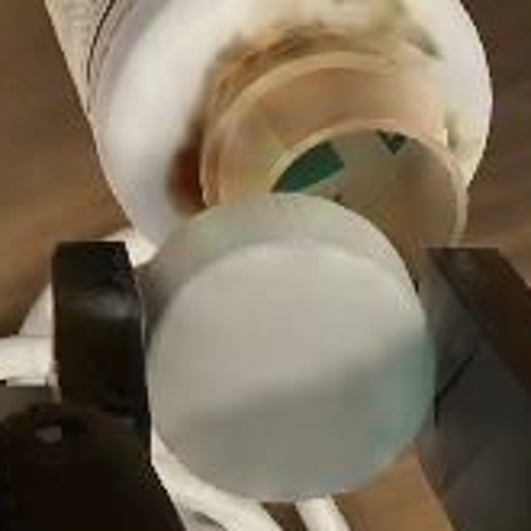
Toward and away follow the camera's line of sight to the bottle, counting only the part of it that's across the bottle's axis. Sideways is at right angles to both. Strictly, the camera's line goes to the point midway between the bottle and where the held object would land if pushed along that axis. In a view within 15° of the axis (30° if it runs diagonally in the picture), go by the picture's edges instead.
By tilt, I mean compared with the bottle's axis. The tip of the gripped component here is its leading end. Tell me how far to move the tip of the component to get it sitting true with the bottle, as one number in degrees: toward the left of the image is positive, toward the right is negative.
2.7°
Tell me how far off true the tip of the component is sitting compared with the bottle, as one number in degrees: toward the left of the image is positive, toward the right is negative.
-2.7°
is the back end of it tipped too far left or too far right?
left
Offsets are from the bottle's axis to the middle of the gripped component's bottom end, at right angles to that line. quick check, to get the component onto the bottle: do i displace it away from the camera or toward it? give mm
toward the camera, 3.7 mm
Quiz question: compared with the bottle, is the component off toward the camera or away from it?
Away from it
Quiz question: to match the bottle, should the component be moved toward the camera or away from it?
Toward it
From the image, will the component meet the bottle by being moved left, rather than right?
No
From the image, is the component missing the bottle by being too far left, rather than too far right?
Yes
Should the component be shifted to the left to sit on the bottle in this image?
No
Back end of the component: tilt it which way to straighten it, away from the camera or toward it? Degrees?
Away from the camera, 8.0°
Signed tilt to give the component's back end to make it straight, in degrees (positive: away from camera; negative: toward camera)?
+8.0°
